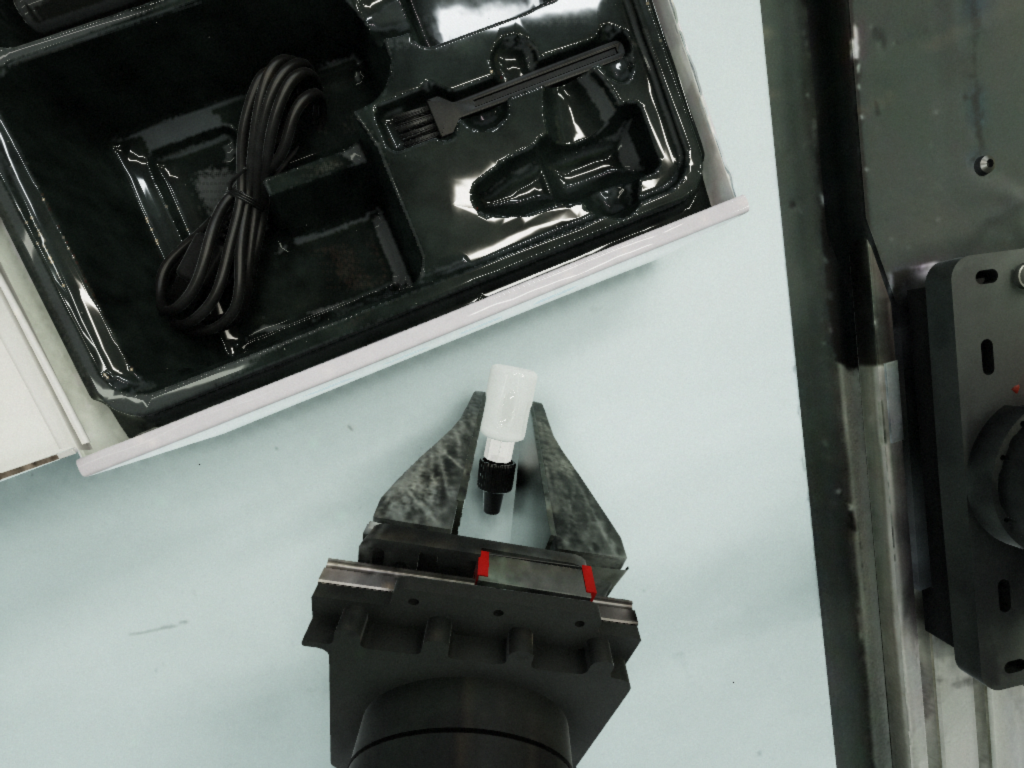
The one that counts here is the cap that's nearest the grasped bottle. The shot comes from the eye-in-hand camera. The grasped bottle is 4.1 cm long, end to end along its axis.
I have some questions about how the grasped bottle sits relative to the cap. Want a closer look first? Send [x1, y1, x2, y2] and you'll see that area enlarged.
[430, 370, 550, 490]
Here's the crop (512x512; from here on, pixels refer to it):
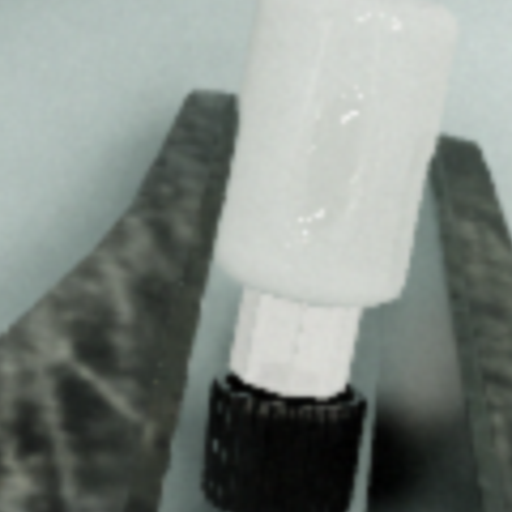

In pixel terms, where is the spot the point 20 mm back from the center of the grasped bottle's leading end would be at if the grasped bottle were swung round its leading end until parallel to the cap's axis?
(312, 187)

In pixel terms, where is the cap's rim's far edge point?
(291, 372)

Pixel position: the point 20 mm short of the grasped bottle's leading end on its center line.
(323, 190)

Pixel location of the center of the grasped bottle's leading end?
(287, 377)

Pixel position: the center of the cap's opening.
(289, 387)

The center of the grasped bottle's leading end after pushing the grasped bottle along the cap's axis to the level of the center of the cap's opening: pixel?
(285, 387)

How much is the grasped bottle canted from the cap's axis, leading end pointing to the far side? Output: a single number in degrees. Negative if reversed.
3.4

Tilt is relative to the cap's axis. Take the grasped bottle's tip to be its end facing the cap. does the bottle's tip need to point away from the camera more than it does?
no

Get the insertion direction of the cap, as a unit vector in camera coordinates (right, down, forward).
[-0.13, 0.99, 0.04]

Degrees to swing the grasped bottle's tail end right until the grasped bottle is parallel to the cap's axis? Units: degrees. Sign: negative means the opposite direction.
-3.5

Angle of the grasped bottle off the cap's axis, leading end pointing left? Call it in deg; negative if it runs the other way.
3.5
